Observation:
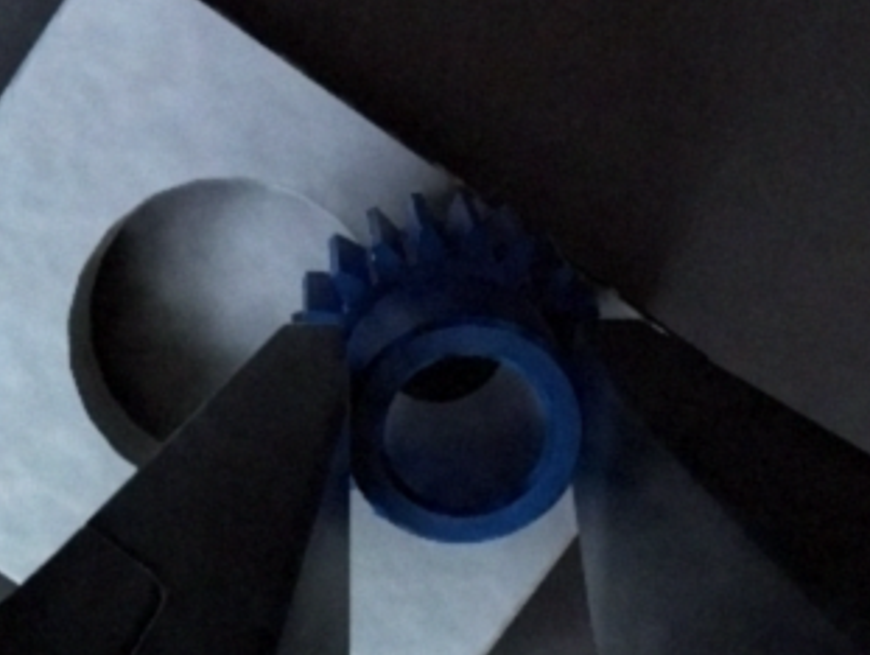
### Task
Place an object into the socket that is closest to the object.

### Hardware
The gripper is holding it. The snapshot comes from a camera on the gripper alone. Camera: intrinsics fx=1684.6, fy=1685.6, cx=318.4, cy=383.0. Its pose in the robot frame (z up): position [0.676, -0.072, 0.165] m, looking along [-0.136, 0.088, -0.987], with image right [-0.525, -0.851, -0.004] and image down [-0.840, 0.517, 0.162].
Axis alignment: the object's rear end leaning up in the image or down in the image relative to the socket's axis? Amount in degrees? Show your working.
Leading end at (438, 337)
20 mm back along its center line: (463, 434)
If it were straight, that would be at (459, 380)
The difference has a component of 54.7 px down in the image
At about 15.52 px/mm, that's 54.7 / 15.52 = 3.5 mm
Its rear end leans asin(3.5 / 20) = 10° that way, so its leading end points up in the image
=> down, 10°
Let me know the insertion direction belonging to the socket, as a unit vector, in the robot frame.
[0.00, 0.00, -1.00]
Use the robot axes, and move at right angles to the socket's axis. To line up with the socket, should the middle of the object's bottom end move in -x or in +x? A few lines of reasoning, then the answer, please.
Move right ≈ -15.9 mm, along [-0.52, -0.85, 0.00]
Move down in the image ≈ 0.7 mm, along [-0.85, 0.52, 0.00]
x: -15.9 × -0.52 + 0.7 × -0.85 = 7.7 mm
=> +x
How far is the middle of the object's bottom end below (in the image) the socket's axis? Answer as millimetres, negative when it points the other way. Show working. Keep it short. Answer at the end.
Leading end at (438, 337), socket at (228, 340)
Gap along the axis ≈ 3.6 mm
Pushed straight in, it lands at (435, 331)
Its miss has a component of 9.0 px up in the image
Scale that way ≈ 12.87 px/mm
Offset = 9.0 / 12.87 = 0.7 mm
=> -0.7
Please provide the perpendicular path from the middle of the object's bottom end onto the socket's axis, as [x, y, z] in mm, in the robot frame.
[7.8, 13.9, 0.0]
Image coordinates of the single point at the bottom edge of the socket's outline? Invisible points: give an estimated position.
(230, 498)
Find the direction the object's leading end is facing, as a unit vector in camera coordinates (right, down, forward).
[-0.01, -0.33, 0.94]
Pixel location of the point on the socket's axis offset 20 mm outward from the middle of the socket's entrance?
(211, 381)
